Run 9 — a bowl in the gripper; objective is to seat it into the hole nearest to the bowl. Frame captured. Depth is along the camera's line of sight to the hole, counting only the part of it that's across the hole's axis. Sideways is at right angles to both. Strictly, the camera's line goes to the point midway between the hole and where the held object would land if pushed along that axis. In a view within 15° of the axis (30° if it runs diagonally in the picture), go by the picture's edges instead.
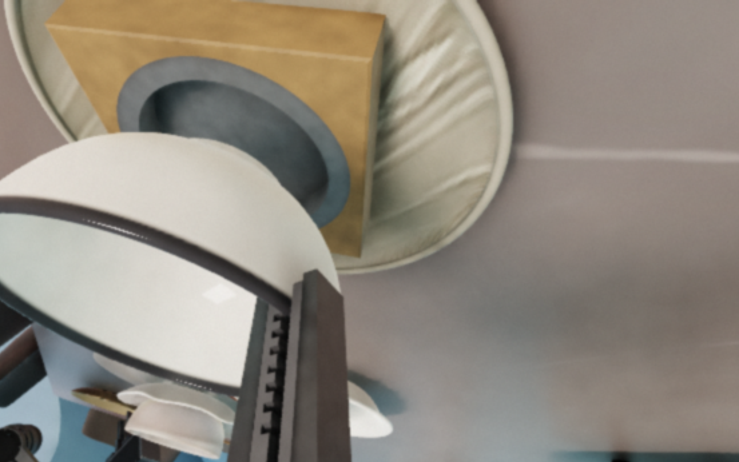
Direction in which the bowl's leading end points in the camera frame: [0.25, -0.83, 0.50]
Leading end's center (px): (224, 188)
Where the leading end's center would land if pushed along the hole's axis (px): (243, 146)
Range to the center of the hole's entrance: 19.4 cm
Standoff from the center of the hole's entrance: 21 mm

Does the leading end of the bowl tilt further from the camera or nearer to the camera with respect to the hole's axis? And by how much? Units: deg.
1° further

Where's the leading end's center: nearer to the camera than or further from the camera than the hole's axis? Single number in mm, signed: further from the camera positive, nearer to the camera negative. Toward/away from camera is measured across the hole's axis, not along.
-13

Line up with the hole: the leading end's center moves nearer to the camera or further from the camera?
Further
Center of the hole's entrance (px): (233, 165)
